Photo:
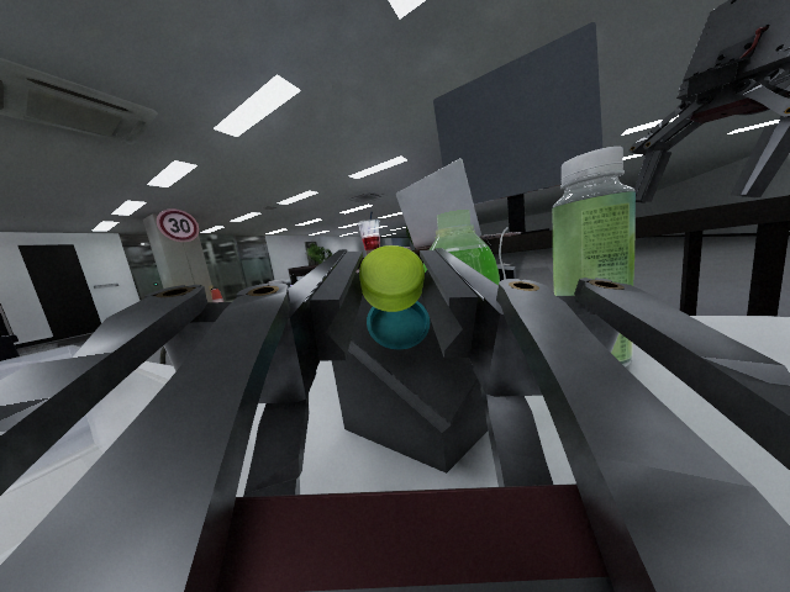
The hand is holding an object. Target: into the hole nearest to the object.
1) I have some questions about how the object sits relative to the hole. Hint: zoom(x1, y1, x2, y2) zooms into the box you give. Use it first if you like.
zoom(300, 210, 460, 370)
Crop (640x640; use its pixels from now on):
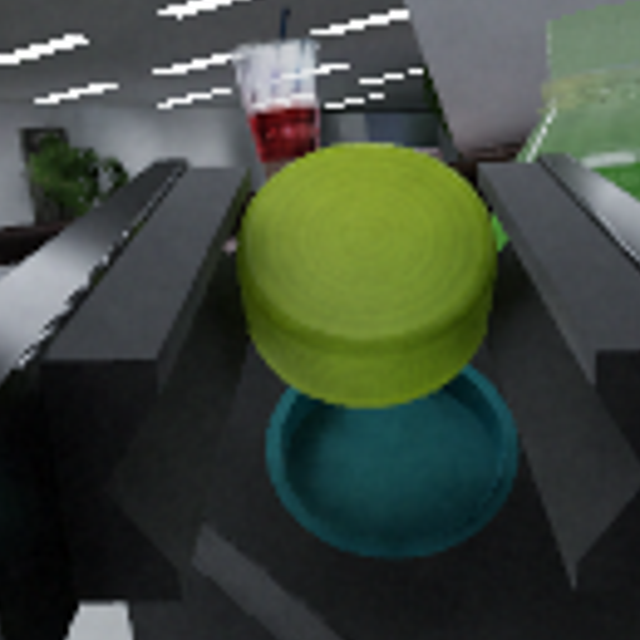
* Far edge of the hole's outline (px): [393, 351]
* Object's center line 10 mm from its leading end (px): [366, 251]
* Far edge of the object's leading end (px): [370, 201]
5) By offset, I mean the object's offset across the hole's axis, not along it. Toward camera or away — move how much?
1.6 mm toward the camera.
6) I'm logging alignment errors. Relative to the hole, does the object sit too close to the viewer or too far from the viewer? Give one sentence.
It sits too far from the viewer.
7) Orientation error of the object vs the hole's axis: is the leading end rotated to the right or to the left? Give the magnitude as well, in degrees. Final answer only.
0°
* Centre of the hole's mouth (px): [392, 441]
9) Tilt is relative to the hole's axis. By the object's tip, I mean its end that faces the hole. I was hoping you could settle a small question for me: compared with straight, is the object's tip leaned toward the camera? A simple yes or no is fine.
No
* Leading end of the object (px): [367, 298]
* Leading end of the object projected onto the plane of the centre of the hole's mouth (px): [367, 431]
